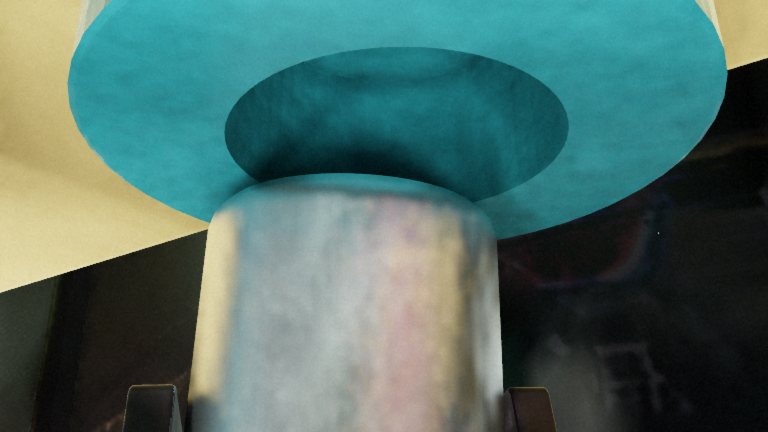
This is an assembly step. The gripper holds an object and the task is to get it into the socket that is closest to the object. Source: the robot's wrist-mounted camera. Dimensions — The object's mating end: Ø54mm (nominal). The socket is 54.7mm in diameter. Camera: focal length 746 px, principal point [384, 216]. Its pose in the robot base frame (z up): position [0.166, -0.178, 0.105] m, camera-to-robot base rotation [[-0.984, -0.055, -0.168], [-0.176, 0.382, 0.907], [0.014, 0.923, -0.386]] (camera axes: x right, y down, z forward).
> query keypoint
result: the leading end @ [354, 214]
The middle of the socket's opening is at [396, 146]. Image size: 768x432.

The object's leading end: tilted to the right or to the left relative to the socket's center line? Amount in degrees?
Right, 2°
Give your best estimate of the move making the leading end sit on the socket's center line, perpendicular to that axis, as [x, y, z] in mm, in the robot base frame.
[-3.5, -23.8, 0.0]
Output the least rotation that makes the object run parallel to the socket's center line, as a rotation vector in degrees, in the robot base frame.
[5, -1, 0]
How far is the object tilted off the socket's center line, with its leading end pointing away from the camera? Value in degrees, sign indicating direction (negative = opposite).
-5
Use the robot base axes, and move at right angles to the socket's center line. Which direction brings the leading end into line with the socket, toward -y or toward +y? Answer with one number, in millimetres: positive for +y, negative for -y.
-24
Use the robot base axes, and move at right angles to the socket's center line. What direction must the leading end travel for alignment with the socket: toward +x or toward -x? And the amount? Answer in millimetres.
-x, 3 mm
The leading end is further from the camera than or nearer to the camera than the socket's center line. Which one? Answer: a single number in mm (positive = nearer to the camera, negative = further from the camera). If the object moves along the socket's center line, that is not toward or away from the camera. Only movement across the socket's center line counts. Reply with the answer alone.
-23
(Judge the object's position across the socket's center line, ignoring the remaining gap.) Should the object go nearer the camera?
Yes
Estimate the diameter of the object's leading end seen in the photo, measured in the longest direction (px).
260 px
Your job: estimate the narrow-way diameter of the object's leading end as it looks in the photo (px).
80 px
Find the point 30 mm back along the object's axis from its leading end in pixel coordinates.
[348, 375]
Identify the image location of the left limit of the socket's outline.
[227, 148]
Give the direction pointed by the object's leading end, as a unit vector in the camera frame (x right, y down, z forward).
[0.02, -0.95, 0.31]
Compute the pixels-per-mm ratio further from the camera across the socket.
2.9
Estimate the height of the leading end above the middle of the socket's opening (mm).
2 mm
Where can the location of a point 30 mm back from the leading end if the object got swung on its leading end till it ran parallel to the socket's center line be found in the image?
[354, 373]
